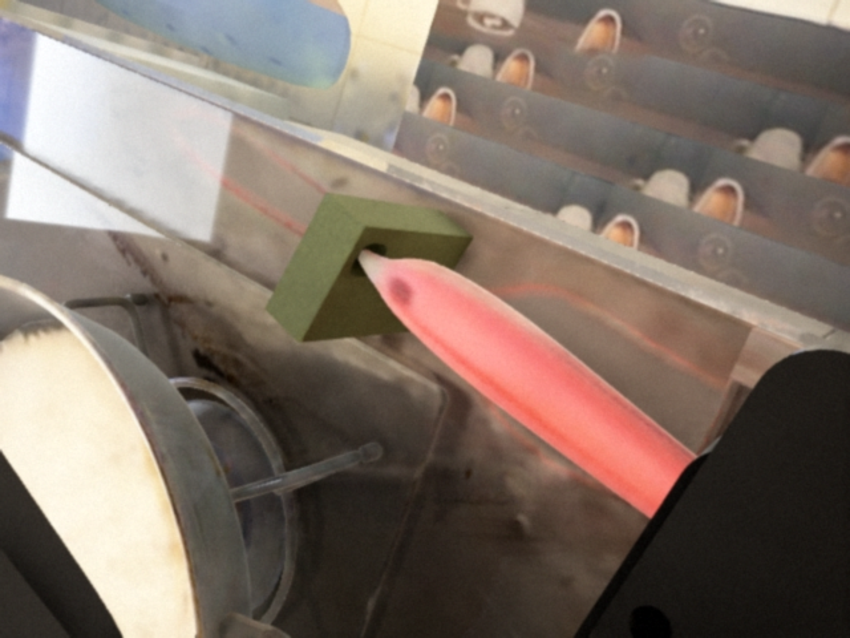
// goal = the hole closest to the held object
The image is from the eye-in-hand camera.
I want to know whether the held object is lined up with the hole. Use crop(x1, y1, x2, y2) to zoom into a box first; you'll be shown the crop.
crop(320, 200, 460, 340)
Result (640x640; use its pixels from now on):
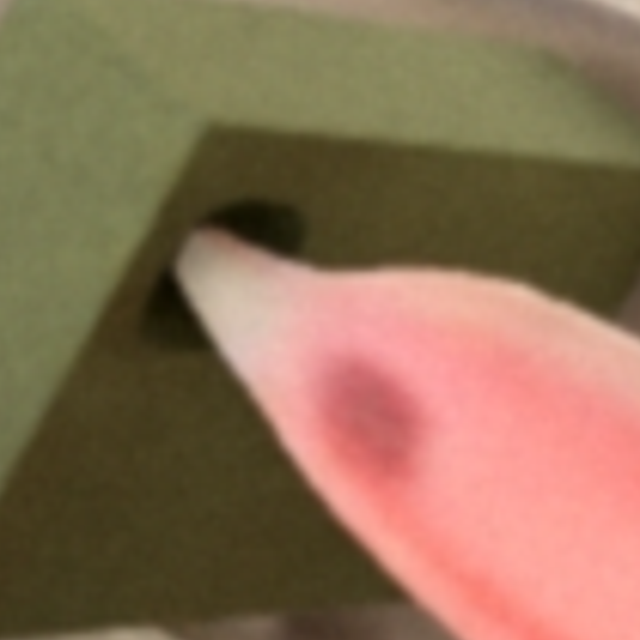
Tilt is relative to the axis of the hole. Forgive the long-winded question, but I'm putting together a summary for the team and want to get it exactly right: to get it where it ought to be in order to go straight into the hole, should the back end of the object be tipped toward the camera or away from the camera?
Away
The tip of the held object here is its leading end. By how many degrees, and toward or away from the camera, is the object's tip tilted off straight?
9 degrees, away from the camera.
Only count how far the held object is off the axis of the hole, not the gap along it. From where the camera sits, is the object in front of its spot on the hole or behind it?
in front
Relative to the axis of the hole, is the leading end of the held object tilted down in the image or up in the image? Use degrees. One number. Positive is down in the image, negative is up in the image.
3
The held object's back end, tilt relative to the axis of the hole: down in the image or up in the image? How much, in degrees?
3° up
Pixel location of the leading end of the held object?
(199, 255)
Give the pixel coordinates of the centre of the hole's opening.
(224, 277)
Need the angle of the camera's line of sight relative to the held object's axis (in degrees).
51
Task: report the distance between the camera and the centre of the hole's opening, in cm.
24.8 cm
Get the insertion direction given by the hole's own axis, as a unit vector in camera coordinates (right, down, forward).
[-0.68, -0.61, 0.41]
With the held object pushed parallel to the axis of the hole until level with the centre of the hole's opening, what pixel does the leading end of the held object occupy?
(189, 245)
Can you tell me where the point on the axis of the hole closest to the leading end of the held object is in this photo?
(234, 286)
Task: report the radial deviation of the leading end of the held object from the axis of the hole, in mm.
7
